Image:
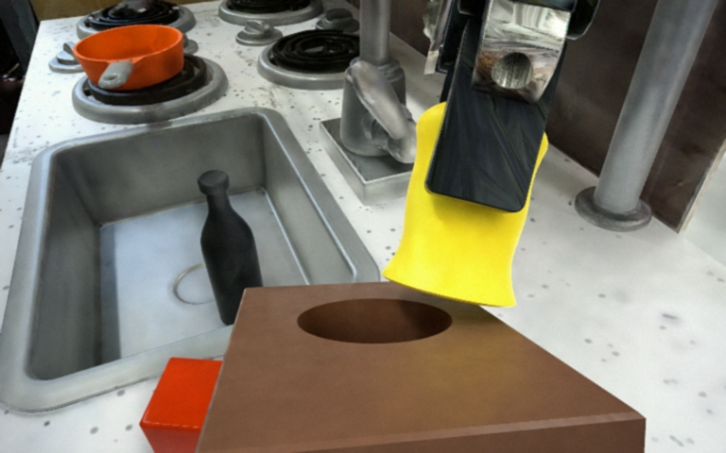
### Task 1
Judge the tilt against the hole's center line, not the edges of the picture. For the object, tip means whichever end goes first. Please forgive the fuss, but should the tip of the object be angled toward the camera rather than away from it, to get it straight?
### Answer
No

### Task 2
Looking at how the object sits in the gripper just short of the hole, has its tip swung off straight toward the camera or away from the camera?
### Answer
Its tip has swung 5° toward the camera.

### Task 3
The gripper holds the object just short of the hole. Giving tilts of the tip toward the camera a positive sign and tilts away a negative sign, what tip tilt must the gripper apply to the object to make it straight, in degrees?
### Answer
-5°

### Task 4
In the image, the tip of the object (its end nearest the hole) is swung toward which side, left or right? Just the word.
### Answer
left

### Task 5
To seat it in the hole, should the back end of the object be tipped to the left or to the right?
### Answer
left

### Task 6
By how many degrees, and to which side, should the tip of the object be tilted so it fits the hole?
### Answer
12° to the right

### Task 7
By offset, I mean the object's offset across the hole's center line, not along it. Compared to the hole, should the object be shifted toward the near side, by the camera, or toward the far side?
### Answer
Toward the near side, 8.5 mm.

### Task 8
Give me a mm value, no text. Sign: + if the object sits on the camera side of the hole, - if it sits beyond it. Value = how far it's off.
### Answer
-8.5

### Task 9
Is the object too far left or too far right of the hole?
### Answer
right
